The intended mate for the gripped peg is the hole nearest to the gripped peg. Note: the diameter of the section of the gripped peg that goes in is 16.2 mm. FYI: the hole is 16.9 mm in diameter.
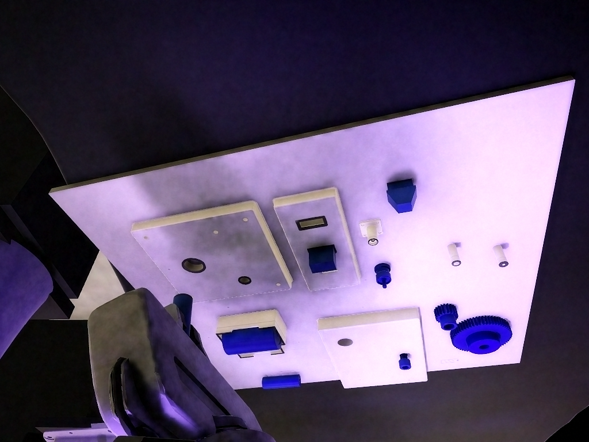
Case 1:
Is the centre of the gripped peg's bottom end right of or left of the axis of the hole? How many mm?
2.2 mm left
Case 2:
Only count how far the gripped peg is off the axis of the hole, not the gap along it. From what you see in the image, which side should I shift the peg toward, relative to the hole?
The right
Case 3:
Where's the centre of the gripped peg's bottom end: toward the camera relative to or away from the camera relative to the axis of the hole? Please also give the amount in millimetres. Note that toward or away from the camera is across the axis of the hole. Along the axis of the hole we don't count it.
2.1 mm away
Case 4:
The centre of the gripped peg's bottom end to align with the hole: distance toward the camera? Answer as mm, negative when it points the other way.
2.1
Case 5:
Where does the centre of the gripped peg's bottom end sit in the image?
(183, 298)
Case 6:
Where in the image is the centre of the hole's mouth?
(193, 265)
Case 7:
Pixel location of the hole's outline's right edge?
(203, 267)
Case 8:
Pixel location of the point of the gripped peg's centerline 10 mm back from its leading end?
(182, 308)
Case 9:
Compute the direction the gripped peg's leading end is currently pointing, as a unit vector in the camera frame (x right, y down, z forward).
[-0.09, -0.68, 0.73]
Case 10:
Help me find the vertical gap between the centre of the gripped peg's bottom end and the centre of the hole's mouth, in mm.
34.9
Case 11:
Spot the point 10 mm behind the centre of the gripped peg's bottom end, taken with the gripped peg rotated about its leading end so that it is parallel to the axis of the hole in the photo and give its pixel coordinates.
(180, 308)
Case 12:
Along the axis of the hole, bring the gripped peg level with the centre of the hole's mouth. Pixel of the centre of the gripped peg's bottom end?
(191, 266)
